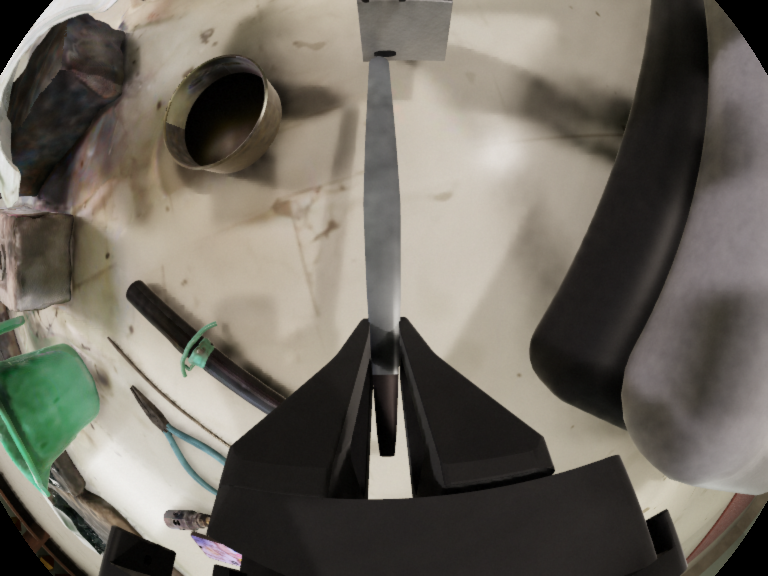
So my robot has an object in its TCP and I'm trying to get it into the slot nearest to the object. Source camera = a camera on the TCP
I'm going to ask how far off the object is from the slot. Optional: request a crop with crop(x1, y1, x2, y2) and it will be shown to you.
crop(320, 10, 420, 110)
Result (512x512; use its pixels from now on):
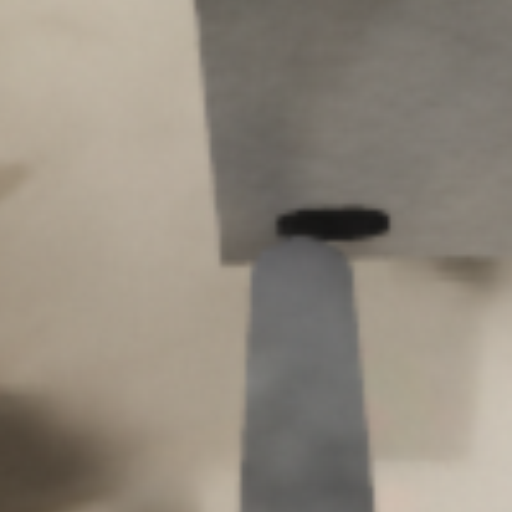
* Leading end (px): (301, 248)
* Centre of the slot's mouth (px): (333, 224)
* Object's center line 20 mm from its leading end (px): (303, 348)
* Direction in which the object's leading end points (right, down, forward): [-0.02, -0.98, 0.19]
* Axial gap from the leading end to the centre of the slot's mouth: 0.10 cm
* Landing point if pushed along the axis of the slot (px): (301, 243)
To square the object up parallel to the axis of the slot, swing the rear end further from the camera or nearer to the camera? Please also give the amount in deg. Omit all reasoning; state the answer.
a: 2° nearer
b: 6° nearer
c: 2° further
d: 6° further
a
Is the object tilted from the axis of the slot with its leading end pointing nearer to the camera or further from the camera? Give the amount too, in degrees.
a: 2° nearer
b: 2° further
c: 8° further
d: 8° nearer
a
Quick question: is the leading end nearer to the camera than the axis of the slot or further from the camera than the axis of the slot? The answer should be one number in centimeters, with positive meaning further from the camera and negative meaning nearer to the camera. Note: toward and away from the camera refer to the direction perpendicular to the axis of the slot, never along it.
0.27
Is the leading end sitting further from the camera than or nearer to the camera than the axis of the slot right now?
Further
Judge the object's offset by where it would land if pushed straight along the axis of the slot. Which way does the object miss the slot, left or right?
left
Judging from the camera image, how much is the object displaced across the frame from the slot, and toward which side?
3.8 mm toward the left
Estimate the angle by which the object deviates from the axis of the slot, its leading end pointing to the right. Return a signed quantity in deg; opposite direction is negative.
0
